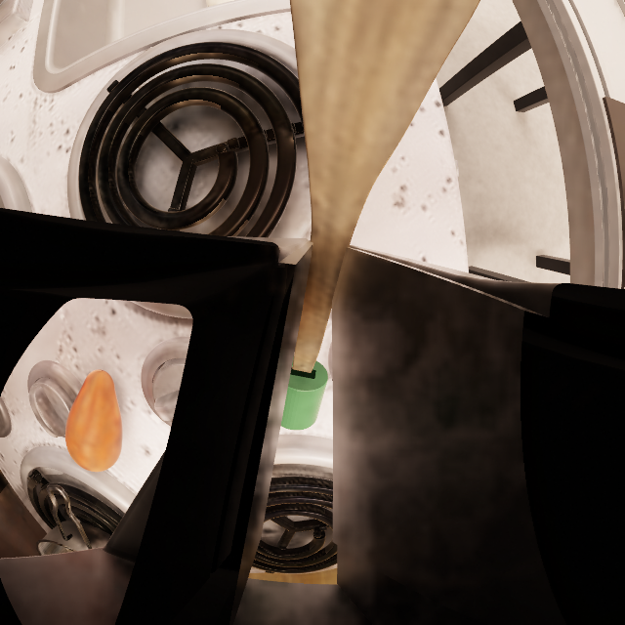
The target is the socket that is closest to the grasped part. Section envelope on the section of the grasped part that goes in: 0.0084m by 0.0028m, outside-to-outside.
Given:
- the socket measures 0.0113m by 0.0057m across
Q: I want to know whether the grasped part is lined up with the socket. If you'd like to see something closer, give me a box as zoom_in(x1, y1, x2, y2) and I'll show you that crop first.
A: zoom_in(240, 310, 350, 420)
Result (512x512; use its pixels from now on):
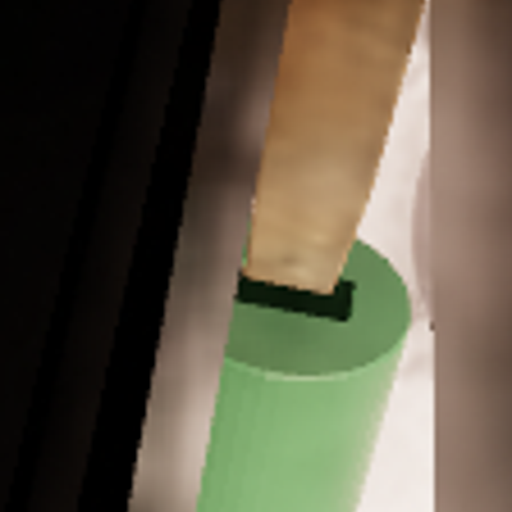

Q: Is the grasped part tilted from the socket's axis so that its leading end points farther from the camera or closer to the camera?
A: Farther

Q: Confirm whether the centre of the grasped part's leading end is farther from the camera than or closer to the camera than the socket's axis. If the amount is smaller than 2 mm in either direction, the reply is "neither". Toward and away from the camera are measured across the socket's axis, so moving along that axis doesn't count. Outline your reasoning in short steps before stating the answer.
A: Leading end at (290, 271), socket at (289, 289)
Gap along the axis ≈ 4.1 mm
Pushed straight in, it lands at (283, 308)
Its miss has a component of 19.2 px closer to the camera
Scale that way ≈ 7.5 px/mm
Offset = 19.2 / 7.5 = 2.6 mm
=> Closer
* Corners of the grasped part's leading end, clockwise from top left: (248, 248), (338, 267), (333, 295), (242, 276)
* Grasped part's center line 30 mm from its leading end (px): (333, 67)
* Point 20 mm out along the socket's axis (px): (328, 99)
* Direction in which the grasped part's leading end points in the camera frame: [-0.12, 0.60, 0.79]
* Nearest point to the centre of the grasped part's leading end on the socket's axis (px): (296, 253)
